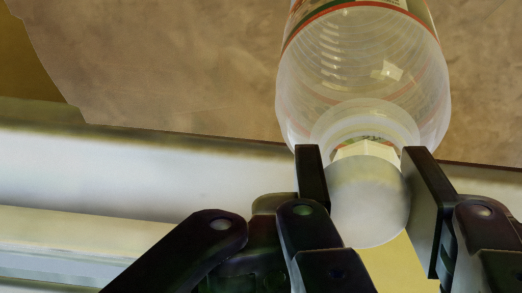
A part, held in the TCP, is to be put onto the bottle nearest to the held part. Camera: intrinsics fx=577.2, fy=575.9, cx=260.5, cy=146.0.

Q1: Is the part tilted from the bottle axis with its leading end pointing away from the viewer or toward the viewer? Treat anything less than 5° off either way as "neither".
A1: neither

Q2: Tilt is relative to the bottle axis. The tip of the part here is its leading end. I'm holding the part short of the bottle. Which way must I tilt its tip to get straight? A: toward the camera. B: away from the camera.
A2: A

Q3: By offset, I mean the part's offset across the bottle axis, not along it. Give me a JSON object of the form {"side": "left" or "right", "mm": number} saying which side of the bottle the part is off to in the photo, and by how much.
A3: {"side": "left", "mm": 3}

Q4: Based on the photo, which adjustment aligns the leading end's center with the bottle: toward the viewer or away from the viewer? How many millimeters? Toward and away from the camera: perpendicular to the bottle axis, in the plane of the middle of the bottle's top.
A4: 0 mm

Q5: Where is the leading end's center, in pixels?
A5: (358, 192)

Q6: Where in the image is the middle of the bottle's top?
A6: (366, 183)

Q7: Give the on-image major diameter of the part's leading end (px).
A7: 95 px

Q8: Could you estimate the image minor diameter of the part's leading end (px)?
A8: 73 px

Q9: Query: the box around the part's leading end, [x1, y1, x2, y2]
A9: [310, 154, 405, 228]

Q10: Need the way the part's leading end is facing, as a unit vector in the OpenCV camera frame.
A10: [0.01, -0.56, 0.83]

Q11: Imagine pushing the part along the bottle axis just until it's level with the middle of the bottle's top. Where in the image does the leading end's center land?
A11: (357, 184)

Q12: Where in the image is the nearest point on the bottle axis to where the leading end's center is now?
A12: (367, 191)

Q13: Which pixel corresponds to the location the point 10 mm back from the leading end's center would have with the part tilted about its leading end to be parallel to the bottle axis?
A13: (359, 215)
